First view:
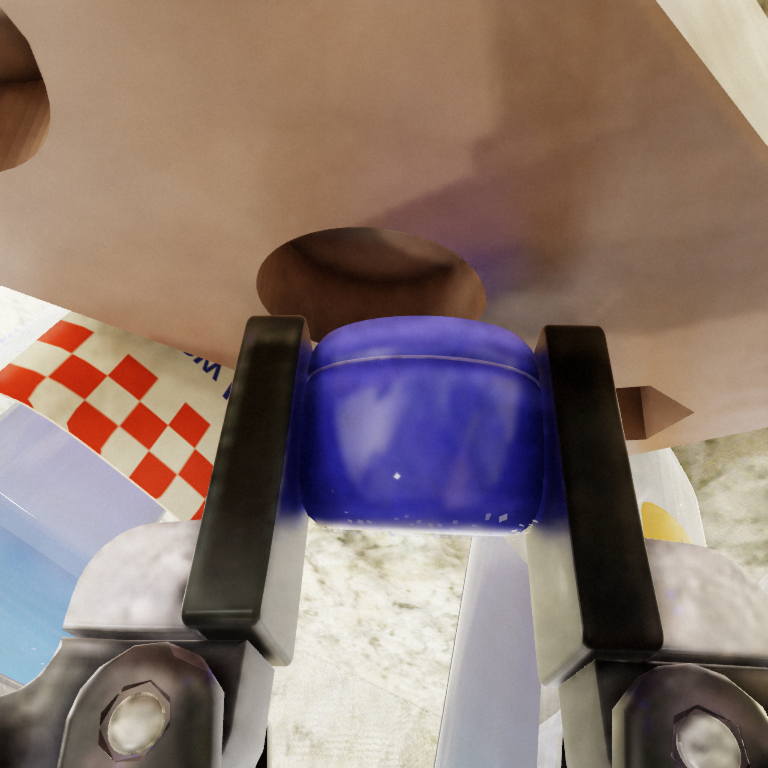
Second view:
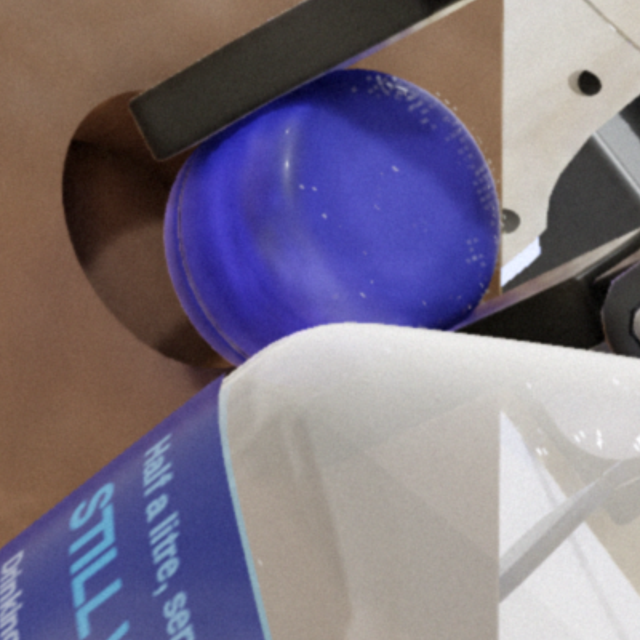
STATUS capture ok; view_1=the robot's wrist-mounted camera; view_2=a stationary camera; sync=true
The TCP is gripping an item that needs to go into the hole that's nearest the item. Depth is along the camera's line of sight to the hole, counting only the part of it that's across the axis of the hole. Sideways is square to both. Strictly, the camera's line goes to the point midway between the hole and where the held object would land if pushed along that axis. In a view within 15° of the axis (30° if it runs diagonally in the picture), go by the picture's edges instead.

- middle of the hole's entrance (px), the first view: [371, 301]
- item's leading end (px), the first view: [422, 351]
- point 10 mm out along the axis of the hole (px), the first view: [365, 364]
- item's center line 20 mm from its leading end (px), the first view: [418, 505]
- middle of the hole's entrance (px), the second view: [182, 229]
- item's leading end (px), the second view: [275, 258]
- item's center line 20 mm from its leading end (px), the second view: [381, 205]
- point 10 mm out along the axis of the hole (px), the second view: [241, 195]
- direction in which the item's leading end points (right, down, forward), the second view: [-0.53, 0.26, 0.81]
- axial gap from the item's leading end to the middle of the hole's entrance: 8 mm
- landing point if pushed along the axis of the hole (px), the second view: [225, 285]
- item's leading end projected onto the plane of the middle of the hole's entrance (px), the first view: [425, 297]
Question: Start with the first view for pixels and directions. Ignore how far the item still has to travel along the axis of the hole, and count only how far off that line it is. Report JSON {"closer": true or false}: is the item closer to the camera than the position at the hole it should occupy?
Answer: {"closer": true}
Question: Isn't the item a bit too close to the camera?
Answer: Yes
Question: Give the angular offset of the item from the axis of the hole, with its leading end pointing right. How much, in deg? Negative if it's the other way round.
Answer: -1.5
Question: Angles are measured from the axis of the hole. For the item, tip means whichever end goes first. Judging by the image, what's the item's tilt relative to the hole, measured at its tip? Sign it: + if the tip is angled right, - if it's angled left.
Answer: -1.5°
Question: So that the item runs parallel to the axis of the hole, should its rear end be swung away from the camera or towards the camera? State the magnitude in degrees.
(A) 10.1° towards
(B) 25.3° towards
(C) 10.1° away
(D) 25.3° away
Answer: A
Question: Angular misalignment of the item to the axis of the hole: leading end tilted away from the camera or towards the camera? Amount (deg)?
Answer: towards, 10.1°
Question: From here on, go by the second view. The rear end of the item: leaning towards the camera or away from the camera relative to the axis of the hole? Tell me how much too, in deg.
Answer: towards, 10.2°
